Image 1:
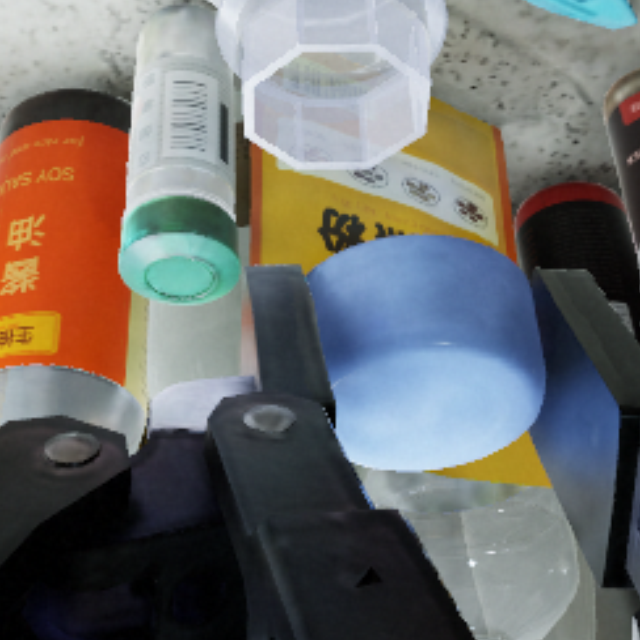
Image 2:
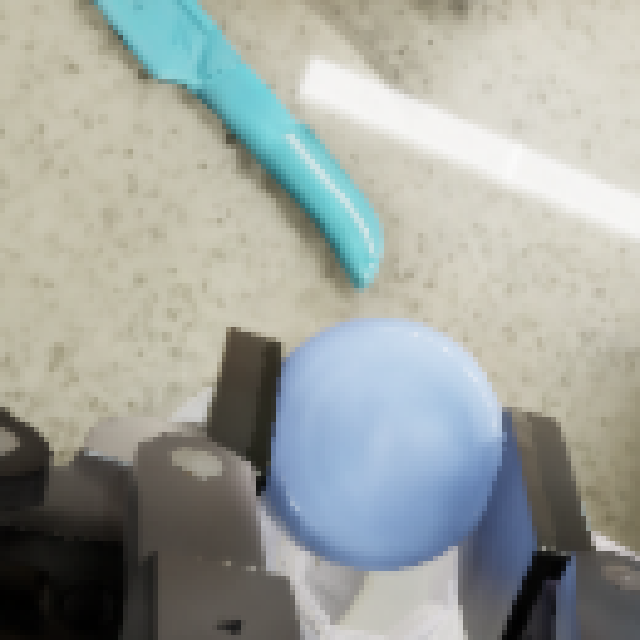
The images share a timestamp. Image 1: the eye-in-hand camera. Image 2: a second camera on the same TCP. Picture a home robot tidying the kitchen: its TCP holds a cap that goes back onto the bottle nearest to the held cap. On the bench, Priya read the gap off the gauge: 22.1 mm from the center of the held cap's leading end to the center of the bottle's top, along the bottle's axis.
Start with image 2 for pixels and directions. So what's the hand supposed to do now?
Shift the cap 6.0 mm right and 16.3 mm down in the image. Then guide it straight on.
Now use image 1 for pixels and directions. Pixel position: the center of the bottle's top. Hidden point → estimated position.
(335, 109)
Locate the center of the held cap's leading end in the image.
(408, 310)
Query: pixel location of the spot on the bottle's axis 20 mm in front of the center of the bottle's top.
(343, 227)
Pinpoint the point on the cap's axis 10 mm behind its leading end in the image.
(417, 375)
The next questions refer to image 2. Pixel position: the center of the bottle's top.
(380, 564)
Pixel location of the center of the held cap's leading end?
(367, 446)
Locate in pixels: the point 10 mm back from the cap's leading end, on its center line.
(378, 444)
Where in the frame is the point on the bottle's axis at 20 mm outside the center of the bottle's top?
(408, 569)
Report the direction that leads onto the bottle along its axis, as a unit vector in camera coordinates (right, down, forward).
[-0.21, 0.21, 0.95]
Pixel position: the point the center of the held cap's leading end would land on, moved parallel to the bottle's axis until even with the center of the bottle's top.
(341, 455)
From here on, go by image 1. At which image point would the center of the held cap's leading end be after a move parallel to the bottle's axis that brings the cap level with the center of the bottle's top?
(395, 179)
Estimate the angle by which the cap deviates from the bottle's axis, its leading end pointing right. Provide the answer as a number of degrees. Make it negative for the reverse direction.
-2
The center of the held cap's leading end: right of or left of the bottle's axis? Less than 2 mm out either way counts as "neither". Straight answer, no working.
right
